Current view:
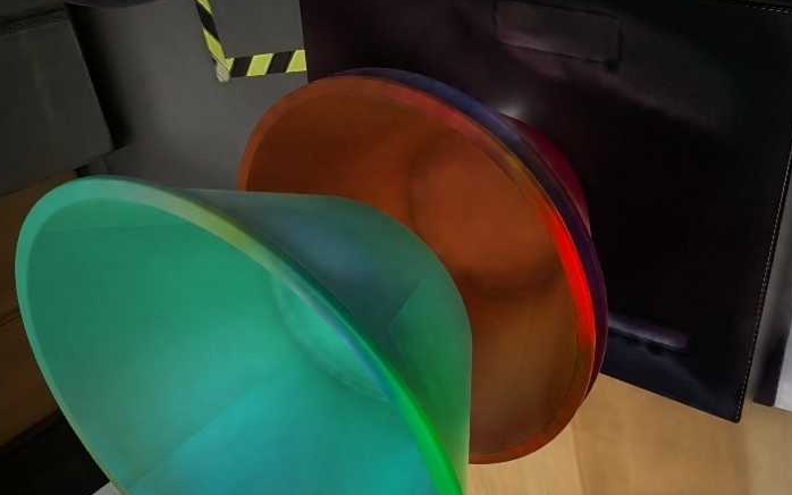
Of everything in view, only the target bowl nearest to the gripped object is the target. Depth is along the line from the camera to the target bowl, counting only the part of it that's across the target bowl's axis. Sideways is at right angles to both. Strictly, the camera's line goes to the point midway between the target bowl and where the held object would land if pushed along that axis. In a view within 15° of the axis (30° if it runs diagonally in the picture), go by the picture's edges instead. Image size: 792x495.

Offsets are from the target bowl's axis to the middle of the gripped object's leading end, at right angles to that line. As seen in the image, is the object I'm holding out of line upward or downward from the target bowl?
upward
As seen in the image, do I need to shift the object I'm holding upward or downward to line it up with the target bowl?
downward
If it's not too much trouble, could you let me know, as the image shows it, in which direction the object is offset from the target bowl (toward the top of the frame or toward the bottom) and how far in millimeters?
Toward the top of the frame, 0.7 mm
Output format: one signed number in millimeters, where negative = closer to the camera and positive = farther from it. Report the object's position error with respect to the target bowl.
-5.4
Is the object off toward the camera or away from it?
toward
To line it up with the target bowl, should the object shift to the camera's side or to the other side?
the other side
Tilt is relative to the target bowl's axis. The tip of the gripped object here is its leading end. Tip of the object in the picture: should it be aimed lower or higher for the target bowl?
lower
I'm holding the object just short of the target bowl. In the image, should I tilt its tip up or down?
Down
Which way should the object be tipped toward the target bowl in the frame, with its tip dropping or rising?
dropping
